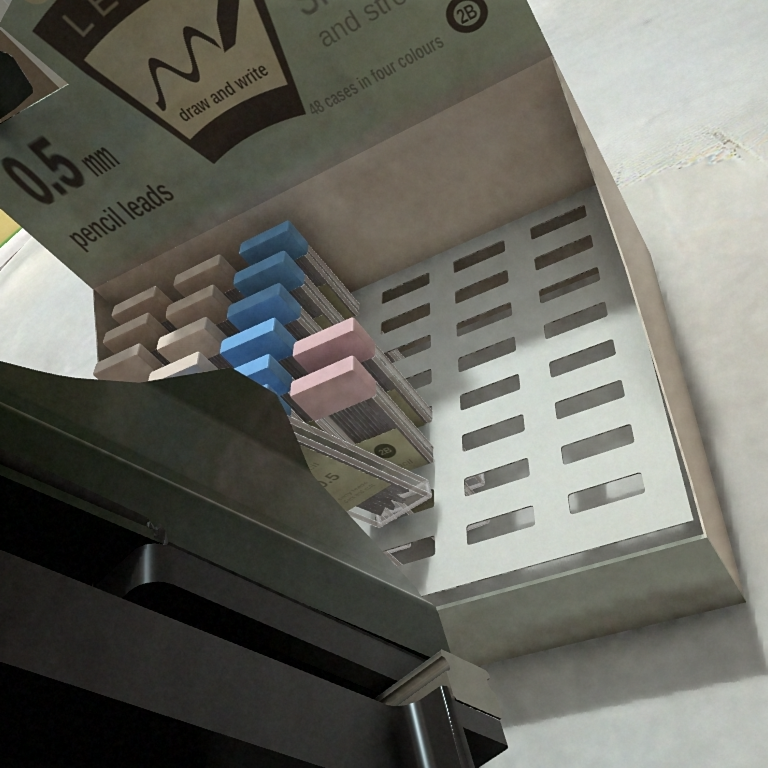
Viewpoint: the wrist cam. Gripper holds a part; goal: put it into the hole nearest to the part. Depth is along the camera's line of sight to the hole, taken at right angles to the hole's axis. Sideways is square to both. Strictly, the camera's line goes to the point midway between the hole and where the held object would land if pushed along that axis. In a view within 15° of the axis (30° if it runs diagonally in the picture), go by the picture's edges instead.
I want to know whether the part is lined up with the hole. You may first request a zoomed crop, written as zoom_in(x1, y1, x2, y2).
zoom_in(260, 420, 450, 610)
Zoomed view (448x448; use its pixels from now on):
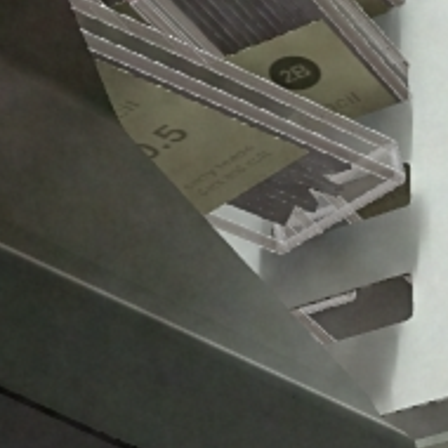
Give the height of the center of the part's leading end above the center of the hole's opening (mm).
3.2 mm
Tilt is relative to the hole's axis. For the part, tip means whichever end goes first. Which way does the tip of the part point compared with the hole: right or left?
Right
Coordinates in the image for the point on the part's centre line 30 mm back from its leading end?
[148, 118]
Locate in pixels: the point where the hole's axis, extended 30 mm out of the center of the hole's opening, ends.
[191, 55]
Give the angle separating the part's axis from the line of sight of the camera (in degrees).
42°
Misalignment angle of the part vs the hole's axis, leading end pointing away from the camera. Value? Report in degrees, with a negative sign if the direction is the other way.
+5
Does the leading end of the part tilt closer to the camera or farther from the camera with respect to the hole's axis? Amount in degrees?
farther, 5°
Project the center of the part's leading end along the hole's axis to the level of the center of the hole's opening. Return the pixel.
[354, 213]
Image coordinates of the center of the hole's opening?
[339, 205]
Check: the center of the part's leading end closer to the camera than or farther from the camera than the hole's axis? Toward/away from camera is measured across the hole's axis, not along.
closer
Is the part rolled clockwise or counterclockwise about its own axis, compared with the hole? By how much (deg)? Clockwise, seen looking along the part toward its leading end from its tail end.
counterclockwise, 6°
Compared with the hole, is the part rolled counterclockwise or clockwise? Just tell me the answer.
counterclockwise
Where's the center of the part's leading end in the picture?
[340, 198]
